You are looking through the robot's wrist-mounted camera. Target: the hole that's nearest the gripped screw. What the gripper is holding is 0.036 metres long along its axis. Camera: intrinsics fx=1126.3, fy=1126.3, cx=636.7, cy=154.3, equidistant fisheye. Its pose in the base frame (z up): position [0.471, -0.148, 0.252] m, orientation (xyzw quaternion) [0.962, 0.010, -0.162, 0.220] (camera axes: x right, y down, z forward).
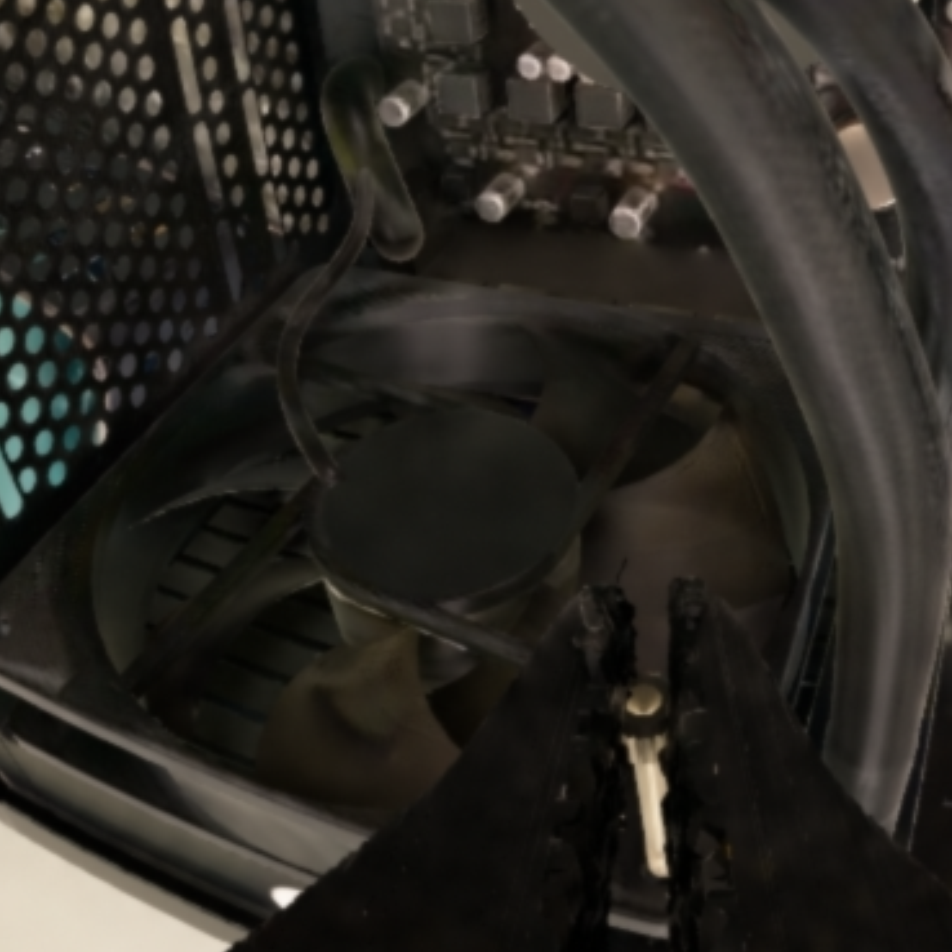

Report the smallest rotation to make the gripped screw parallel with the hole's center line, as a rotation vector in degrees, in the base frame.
[-3, 0, 0]

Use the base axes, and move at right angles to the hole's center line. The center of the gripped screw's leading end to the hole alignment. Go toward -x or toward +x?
-x

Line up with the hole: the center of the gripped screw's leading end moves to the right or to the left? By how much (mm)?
0 mm

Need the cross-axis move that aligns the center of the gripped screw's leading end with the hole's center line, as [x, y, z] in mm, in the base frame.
[-0.6, 0.0, -0.3]

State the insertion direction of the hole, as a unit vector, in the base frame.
[0.00, -1.00, 0.00]

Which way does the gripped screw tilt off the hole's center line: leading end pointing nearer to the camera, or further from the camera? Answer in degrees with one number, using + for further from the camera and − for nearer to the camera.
+3
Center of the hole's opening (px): [660, 870]
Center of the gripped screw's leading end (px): [664, 865]
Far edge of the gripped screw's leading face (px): [663, 852]
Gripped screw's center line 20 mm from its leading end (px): [653, 784]
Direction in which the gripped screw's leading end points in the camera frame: [0.07, 0.88, 0.48]
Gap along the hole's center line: 2 mm
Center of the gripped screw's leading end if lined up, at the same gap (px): [659, 862]
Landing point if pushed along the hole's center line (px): [664, 873]
